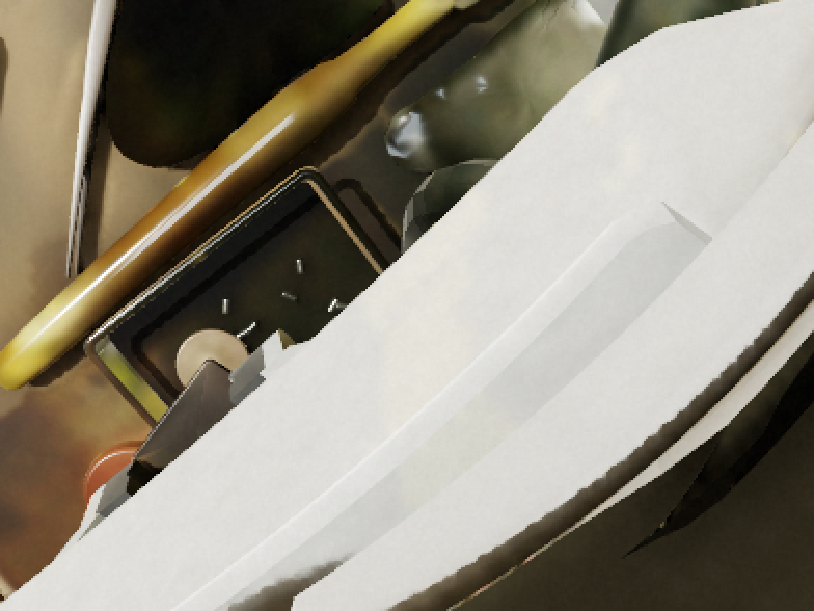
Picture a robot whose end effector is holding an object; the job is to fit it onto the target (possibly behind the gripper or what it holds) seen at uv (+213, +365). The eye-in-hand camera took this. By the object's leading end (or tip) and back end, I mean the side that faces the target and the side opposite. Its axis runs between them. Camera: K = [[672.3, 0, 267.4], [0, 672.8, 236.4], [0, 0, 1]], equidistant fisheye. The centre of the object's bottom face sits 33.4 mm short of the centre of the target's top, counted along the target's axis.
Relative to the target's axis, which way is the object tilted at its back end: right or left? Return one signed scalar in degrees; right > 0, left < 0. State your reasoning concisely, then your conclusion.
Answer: Leading end at (196, 426)
10 mm back along its center line: (195, 446)
If it were straight, that would be at (194, 446)
The difference has a component of 1.0 px right
At about 4.85 px/mm, that's 1.0 / 4.85 = 0.2 mm
Its back end leans asin(0.2 / 10) = 1° that way, so its leading end points left
=> 1

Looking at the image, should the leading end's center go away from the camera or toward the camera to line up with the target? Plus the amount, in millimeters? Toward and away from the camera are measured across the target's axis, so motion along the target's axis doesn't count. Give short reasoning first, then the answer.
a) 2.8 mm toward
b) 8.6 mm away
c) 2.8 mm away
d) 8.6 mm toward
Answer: Leading end at (196, 426), target at (213, 365)
Gap along the axis ≈ 33.4 mm
Pushed straight on, it lands at (202, 374)
Its miss has a component of 10.0 px away from the camera
Scale that way ≈ 3.51 px/mm
Offset = 10.0 / 3.51 = 2.8 mm
=> a

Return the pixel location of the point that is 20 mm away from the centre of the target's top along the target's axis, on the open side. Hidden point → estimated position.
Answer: (211, 393)

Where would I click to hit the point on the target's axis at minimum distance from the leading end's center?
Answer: (209, 415)
